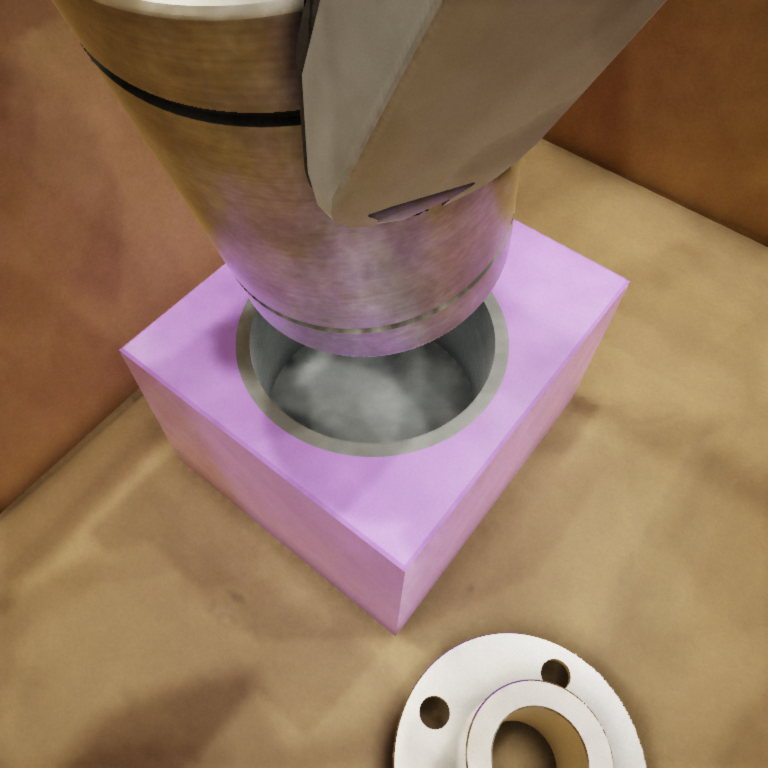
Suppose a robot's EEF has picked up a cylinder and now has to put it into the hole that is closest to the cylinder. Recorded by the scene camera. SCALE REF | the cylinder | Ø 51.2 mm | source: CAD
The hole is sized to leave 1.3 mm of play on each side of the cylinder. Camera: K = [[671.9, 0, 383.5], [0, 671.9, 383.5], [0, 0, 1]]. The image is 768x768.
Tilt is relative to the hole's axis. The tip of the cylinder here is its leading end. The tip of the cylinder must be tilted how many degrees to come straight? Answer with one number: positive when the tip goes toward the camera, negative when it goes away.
+13°

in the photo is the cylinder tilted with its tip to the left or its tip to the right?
right

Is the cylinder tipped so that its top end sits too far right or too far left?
left

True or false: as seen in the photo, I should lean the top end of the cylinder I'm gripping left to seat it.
False

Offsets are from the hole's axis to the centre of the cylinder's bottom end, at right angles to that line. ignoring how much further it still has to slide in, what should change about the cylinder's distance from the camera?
make it closer
